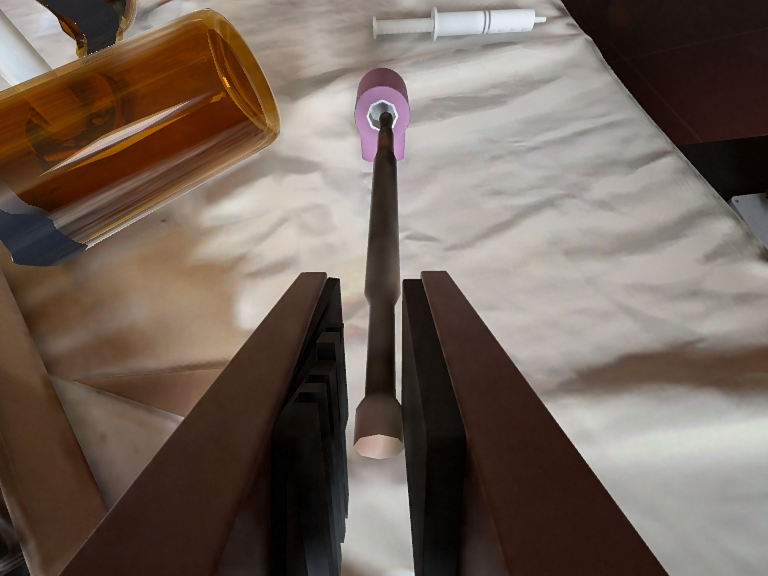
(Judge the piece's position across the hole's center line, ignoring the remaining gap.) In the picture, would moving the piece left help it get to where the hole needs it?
Yes
